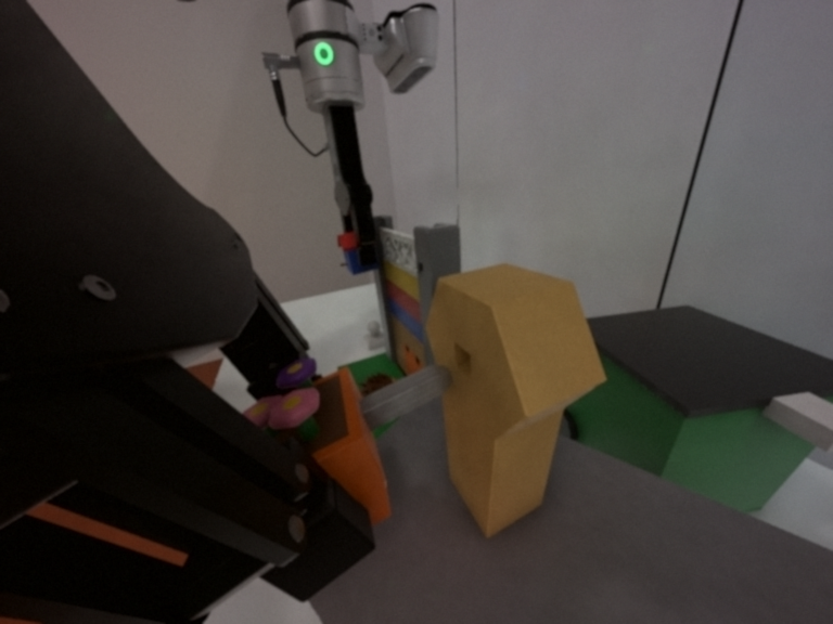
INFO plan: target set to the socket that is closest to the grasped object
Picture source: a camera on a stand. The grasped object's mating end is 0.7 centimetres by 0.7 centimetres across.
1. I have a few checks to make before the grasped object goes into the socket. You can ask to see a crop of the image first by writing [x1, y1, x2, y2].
[330, 310, 480, 460]
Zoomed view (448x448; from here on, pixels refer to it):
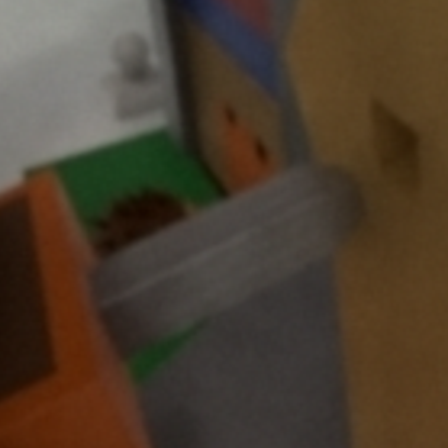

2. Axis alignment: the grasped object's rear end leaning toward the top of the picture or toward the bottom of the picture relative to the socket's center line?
Down

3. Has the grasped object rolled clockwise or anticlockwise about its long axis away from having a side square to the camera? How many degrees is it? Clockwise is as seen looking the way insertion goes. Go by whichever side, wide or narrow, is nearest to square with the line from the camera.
36° clockwise

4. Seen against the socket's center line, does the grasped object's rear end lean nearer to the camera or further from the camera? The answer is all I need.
Further

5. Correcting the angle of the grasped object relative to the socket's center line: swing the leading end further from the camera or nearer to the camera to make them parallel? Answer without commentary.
Further

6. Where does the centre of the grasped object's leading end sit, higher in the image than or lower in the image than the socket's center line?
Lower

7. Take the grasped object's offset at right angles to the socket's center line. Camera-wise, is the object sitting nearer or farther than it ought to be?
farther
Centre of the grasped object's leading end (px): (354, 187)
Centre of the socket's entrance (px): (394, 151)
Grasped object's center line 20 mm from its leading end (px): (178, 276)
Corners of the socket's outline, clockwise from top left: (370, 94), (419, 134), (420, 211), (373, 165)
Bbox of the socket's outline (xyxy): [370, 94, 420, 211]
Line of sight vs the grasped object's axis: 77°
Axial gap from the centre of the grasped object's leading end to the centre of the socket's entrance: 1.7 mm
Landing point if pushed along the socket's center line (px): (368, 182)
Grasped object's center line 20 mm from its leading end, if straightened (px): (173, 254)
